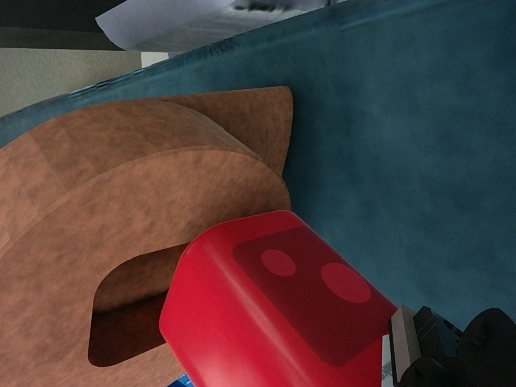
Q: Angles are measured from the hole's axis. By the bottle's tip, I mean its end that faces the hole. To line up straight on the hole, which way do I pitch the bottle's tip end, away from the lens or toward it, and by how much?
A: Away from the lens, 4°

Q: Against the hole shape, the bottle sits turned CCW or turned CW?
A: CW

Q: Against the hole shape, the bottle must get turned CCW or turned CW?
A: CCW

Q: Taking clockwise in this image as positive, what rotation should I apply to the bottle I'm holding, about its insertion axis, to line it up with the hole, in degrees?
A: -2°

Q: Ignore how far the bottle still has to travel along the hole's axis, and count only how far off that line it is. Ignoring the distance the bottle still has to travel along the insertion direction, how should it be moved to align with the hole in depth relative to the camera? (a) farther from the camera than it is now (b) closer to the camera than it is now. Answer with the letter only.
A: a

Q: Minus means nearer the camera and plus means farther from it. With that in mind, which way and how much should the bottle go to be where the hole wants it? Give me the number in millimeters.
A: +5.5 mm

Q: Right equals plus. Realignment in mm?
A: -29.4 mm
